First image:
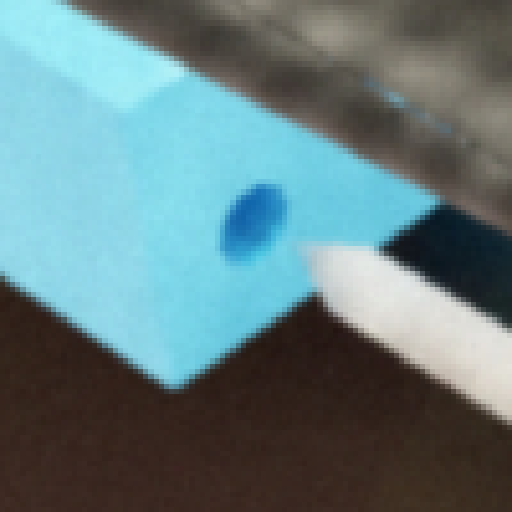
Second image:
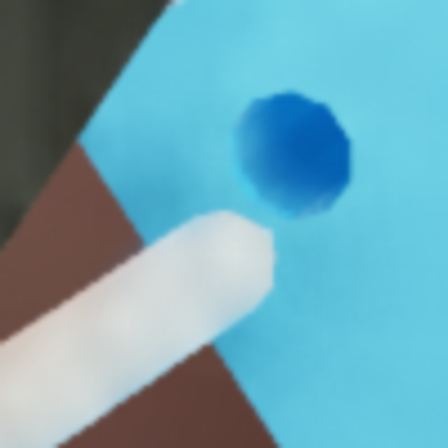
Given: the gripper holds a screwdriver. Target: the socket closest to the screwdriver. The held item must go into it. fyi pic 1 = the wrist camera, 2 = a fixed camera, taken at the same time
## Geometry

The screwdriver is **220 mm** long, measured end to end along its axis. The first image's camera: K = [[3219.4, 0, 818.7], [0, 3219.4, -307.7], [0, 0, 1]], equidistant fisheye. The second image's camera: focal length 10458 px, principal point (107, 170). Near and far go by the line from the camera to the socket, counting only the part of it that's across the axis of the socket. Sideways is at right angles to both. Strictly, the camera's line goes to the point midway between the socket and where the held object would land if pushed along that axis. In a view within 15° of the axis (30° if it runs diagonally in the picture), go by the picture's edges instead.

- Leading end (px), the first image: (287, 240)
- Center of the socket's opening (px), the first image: (254, 226)
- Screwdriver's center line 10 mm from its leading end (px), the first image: (392, 305)
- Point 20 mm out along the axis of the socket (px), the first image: (478, 358)
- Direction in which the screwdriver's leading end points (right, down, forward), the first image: [-0.76, -0.30, 0.57]
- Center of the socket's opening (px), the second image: (290, 156)
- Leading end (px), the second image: (272, 231)
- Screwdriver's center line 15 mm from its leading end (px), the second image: (150, 313)
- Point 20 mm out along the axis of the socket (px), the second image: (130, 274)
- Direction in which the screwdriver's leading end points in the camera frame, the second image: [0.36, -0.23, 0.90]
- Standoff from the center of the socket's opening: 0 mm
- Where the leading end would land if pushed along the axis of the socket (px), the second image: (273, 230)
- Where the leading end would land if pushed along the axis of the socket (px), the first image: (286, 239)

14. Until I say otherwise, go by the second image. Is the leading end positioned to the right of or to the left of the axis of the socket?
Left

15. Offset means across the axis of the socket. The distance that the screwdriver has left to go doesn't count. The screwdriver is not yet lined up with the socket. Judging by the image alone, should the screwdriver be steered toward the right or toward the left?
Toward the right

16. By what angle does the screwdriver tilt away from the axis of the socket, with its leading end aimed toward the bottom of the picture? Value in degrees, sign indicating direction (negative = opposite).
1

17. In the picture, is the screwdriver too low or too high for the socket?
It's too low in the picture.

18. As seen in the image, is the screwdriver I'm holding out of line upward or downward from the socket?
downward

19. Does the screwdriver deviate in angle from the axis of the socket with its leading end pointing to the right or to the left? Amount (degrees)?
Right, 1°
